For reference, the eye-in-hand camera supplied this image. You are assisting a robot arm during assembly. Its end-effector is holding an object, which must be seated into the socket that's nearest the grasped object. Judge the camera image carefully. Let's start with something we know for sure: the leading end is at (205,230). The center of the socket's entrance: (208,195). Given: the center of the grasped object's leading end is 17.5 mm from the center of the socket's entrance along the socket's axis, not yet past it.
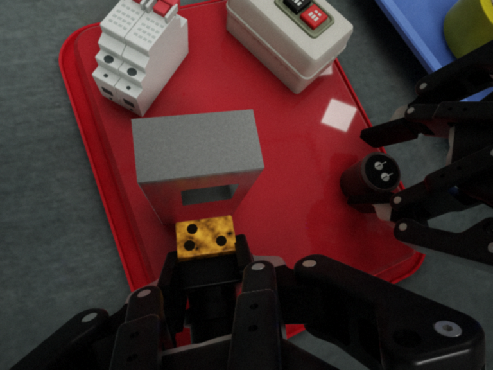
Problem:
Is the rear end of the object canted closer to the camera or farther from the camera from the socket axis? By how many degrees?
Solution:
14 deg closer
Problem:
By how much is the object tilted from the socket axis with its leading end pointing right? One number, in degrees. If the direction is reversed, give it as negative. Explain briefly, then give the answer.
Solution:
Leading end at (205,230)
50 mm back along its center line: (216,330)
If it were straight, that would be at (219,329)
The difference has a component of 2.4 px left
At about 2.1 px/mm, that's 2.4 / 2.1 = 1.1 mm
Its rear end leans asin(1.1 / 50) = 1° that way, so its leading end points right
=> 1
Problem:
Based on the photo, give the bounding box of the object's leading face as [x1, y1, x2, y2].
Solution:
[174, 214, 231, 243]
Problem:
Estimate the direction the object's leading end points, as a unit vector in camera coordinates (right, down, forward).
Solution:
[-0.17, -0.87, 0.47]
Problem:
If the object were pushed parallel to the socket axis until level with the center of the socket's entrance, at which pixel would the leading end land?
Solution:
(200,198)
